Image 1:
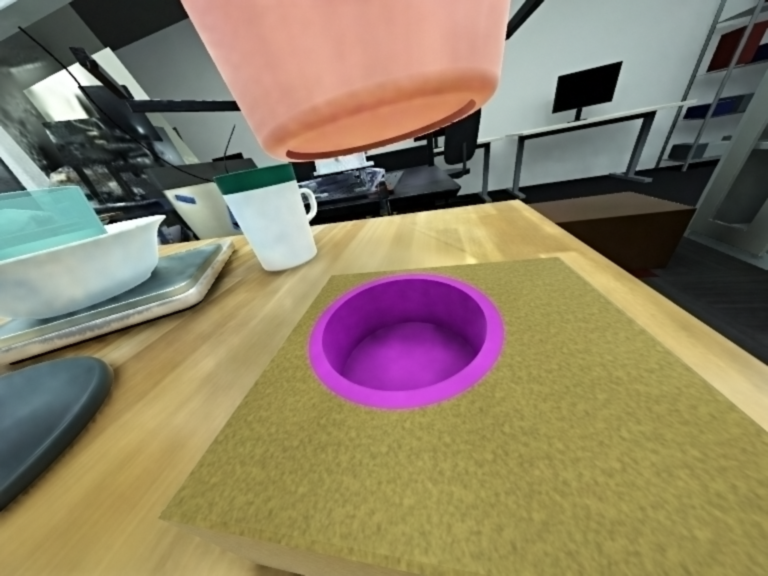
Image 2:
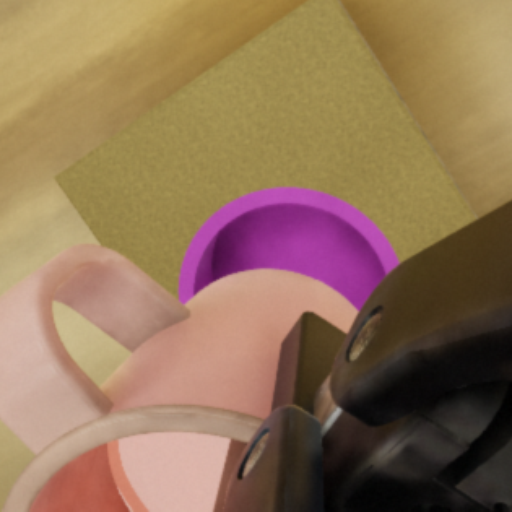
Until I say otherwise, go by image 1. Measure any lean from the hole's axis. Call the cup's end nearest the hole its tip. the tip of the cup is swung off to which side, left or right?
right

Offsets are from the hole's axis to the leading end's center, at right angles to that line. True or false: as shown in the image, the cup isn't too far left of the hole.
True

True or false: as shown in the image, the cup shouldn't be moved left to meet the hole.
False

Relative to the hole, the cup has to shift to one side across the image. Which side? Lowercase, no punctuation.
left

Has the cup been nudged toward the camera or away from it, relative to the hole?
Toward it

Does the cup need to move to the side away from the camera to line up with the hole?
Yes

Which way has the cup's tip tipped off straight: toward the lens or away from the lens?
Toward the lens, by 5°.
